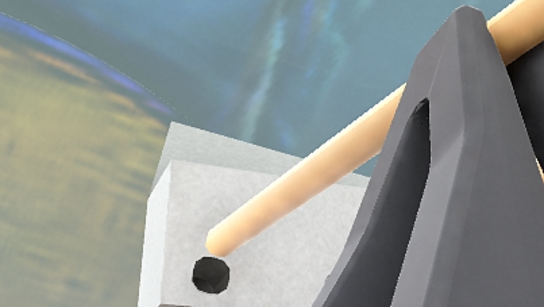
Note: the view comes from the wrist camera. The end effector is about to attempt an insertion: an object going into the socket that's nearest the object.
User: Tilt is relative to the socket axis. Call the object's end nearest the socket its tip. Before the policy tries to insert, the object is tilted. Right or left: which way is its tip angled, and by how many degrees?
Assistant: Left, 2 degrees
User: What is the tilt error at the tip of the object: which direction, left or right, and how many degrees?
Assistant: Left, 2°
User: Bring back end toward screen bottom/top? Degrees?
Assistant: Toward screen top, 10°
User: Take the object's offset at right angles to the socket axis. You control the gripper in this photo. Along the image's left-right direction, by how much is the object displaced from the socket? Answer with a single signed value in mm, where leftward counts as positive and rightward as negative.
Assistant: +3 mm
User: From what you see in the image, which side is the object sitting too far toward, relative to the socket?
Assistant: The left
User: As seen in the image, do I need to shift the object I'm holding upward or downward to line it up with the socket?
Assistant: downward
